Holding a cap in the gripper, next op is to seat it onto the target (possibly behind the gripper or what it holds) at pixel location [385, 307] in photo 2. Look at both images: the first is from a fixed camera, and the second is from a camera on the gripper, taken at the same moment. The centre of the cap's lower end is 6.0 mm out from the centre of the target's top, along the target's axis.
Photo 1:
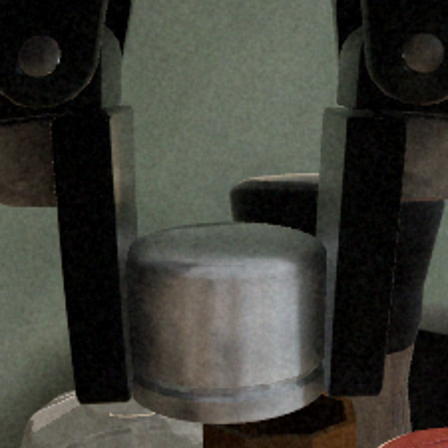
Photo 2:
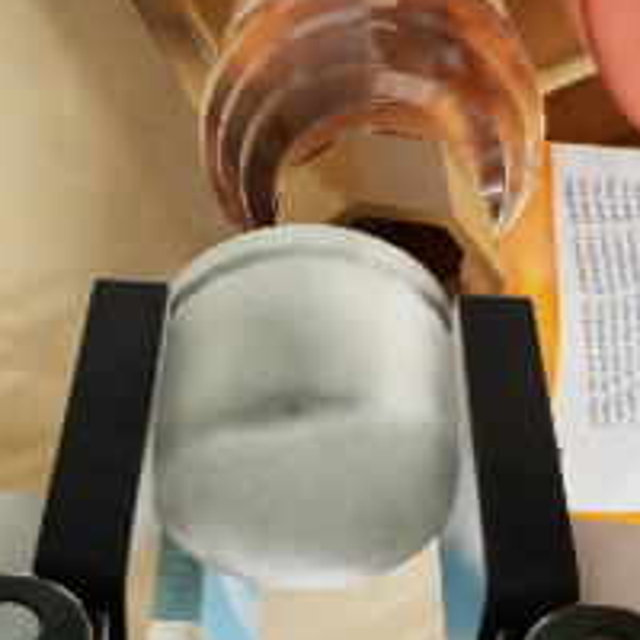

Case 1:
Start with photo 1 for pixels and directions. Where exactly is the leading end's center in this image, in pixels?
(227, 376)
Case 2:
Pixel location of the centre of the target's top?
(279, 410)
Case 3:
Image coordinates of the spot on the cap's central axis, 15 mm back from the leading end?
(226, 277)
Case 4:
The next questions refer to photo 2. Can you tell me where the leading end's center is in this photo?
(305, 346)
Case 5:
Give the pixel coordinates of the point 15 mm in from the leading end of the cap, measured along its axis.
(304, 456)
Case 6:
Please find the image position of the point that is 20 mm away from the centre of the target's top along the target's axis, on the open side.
(393, 426)
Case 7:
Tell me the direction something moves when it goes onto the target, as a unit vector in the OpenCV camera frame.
[0.01, -0.45, 0.90]
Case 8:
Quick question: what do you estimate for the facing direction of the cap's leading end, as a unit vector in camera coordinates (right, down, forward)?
[0.01, -0.56, 0.83]
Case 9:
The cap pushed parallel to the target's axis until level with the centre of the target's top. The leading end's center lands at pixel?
(306, 313)
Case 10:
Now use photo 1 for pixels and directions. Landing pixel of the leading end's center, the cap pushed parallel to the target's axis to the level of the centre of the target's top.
(228, 414)
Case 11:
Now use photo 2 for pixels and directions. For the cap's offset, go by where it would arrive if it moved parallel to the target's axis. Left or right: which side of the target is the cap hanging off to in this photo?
left
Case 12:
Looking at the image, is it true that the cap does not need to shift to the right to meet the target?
No
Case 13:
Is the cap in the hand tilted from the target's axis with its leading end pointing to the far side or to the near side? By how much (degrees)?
7° to the near side
